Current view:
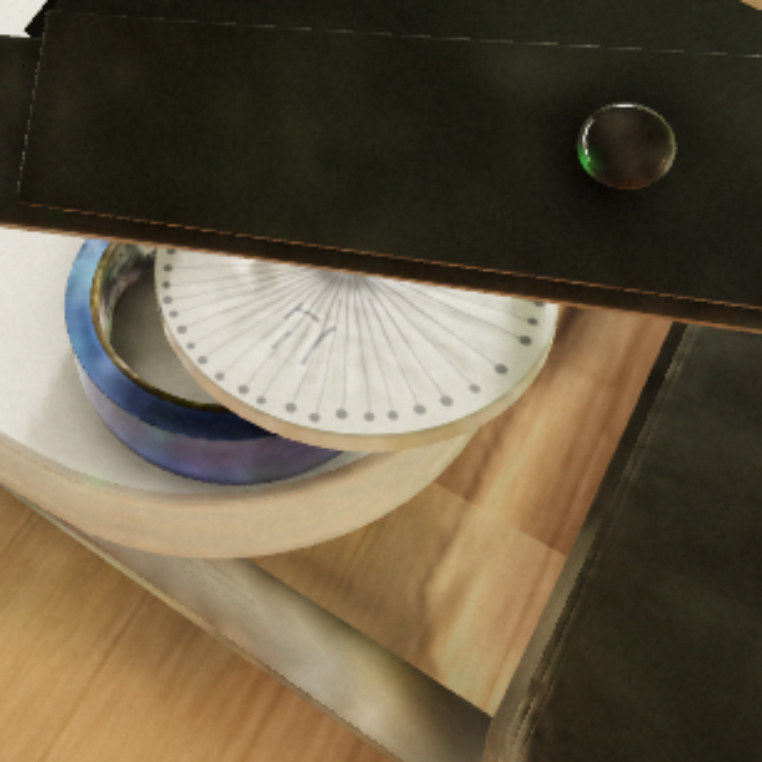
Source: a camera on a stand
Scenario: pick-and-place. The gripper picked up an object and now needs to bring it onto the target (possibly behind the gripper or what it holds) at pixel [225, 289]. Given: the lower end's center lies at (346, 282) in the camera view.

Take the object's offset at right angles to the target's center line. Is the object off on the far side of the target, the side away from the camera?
No
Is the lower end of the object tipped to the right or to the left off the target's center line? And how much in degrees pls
1 degree left
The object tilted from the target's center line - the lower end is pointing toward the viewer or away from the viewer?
toward
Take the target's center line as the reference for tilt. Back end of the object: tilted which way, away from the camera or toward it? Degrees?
Away from the camera, 4°
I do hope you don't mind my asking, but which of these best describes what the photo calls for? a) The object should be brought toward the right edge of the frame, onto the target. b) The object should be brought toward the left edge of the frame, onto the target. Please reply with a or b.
b
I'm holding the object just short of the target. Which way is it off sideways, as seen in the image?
Right.
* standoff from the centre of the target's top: 1.33 cm
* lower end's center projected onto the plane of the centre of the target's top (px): (347, 310)
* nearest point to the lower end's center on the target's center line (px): (221, 261)
